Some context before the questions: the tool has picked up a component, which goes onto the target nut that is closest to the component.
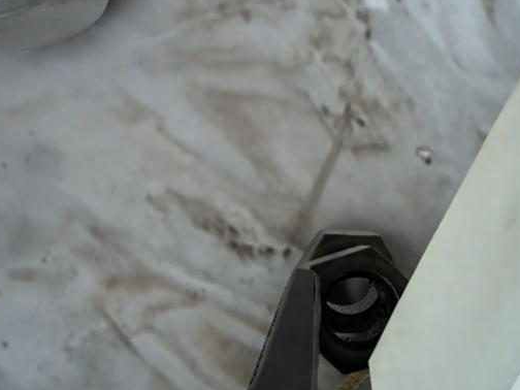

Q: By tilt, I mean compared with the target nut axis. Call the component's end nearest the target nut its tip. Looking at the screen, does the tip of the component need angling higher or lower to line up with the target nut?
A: Higher

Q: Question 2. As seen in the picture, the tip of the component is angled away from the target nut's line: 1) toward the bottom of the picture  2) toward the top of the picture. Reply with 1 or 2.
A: 1

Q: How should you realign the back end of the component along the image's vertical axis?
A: Tilt it down

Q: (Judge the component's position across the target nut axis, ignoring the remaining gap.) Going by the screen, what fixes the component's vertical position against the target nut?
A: Bring it higher

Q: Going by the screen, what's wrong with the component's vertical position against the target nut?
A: It's low

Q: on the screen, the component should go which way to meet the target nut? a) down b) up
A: b

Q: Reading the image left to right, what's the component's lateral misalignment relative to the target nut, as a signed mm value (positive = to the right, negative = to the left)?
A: -2.1 mm
